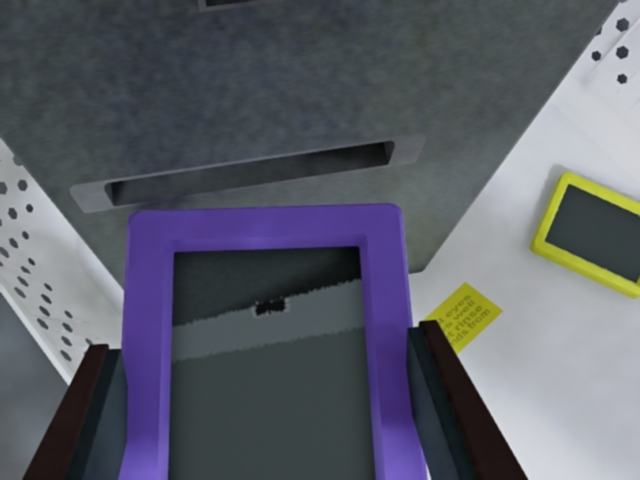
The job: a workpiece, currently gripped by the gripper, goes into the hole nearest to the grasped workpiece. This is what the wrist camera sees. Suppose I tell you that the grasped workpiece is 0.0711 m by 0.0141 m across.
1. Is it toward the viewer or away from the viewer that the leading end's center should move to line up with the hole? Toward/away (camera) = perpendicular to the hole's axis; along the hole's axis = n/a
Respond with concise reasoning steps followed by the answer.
Leading end at (266, 214), hole at (253, 173)
Gap along the axis ≈ 7.7 mm
Pushed straight in, it lands at (261, 187)
Its miss has a component of 14.5 px away from the viewer
Scale that way ≈ 1.41 px/mm
Offset = 14.5 / 1.41 = 10.3 mm
So: toward

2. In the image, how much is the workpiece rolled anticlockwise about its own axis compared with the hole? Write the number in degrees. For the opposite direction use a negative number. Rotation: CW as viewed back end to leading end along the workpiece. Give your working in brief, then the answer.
Across its leading end, its midline runs from (132, 218) to (398, 210)
Matched to the hole, that would run from (131, 217) to (398, 211)
So it's rolled about 1° anticlockwise
So: +1

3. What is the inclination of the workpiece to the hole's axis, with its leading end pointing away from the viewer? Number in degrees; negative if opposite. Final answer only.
+5

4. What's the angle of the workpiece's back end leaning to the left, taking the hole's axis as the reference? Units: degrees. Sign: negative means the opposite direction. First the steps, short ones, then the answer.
Leading end at (266, 214)
50 mm back along its center line: (270, 404)
If it were straight, that would be at (299, 403)
The difference has a component of 28.5 px to the left
At about 4.13 px/mm, that's 28.5 / 4.13 = 6.9 mm
Its back end leans asin(6.9 / 50) = 8° that way, so its leading end points to the right
So: +8
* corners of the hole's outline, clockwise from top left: (100, 183), (397, 139), (388, 164), (113, 206)
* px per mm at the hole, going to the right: 3.9
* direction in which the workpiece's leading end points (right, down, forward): [-0.05, -0.93, 0.37]
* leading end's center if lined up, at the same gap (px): (257, 202)
